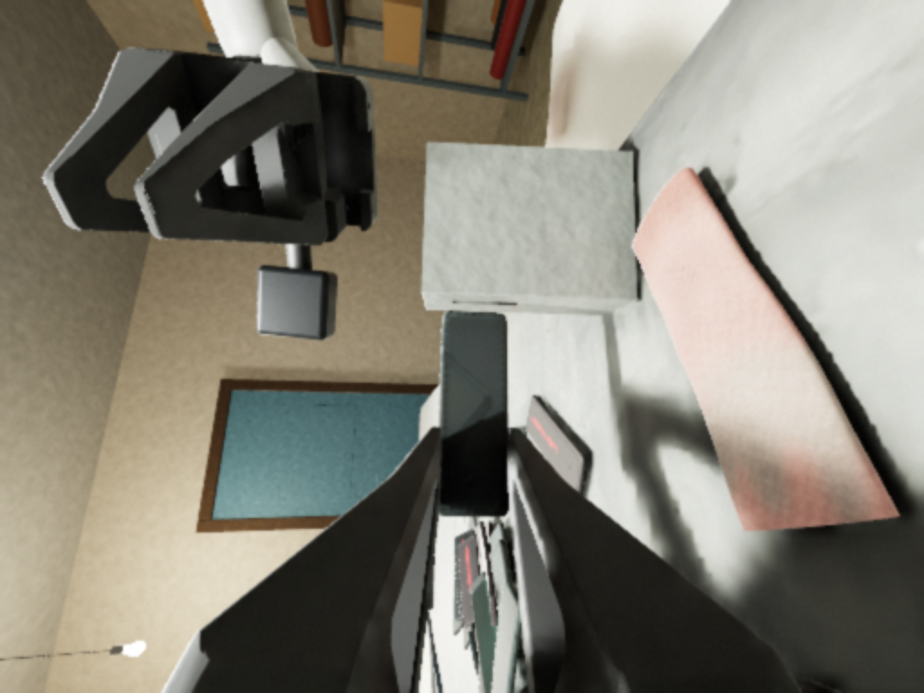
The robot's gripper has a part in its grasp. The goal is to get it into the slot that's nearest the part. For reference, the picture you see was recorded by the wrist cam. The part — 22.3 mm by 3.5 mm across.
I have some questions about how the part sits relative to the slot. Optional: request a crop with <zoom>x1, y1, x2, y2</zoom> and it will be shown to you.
<zoom>340, 250, 640, 550</zoom>
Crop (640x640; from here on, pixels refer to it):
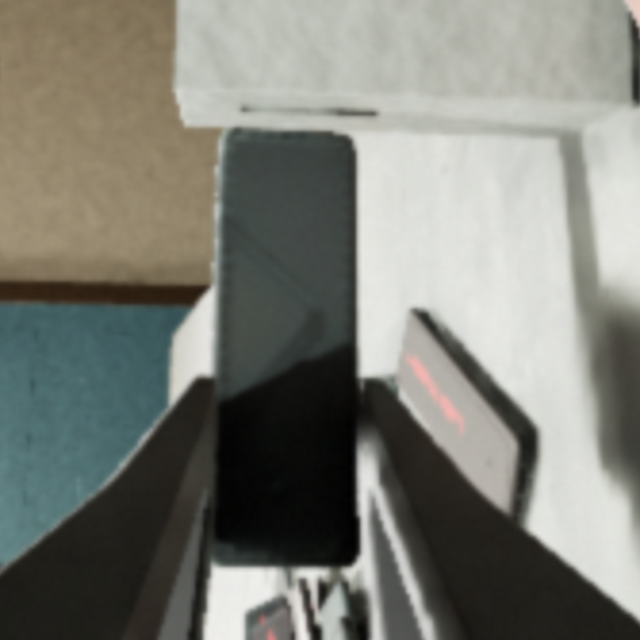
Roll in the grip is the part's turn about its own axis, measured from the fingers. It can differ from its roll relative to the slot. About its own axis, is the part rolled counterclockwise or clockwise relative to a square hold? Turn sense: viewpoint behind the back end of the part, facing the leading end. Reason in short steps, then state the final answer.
Across its leading end, its midline runs from (221, 128) to (353, 135)
Square in the fingers, that would run from (221, 130) to (353, 132)
So it's rolled about 6° clockwise
Answer: clockwise
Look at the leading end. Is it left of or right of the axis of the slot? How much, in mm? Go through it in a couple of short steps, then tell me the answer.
Leading end at (287, 131), slot at (309, 111)
Gap along the axis ≈ 4.2 mm
Pushed straight in, it lands at (288, 106)
Its miss has a component of 21.5 px left
Scale that way ≈ 6.02 px/mm
Offset = 21.5 / 6.02 = 3.6 mm
Answer: left, 3.6 mm
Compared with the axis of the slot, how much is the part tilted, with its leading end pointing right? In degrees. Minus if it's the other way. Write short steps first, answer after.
Leading end at (287, 131)
50 mm back along its center line: (283, 452)
If it were straight, that would be at (281, 447)
The difference has a component of 2.6 px right
At about 6.61 px/mm, that's 2.6 / 6.61 = 0.4 mm
Its back end leans asin(0.4 / 50) = 0° that way
Answer: 0
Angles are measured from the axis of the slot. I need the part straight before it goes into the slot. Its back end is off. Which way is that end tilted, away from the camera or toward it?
Toward the camera.
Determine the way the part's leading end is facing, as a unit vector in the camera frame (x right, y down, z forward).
[0.02, -0.96, 0.29]
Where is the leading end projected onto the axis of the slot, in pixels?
(309, 135)
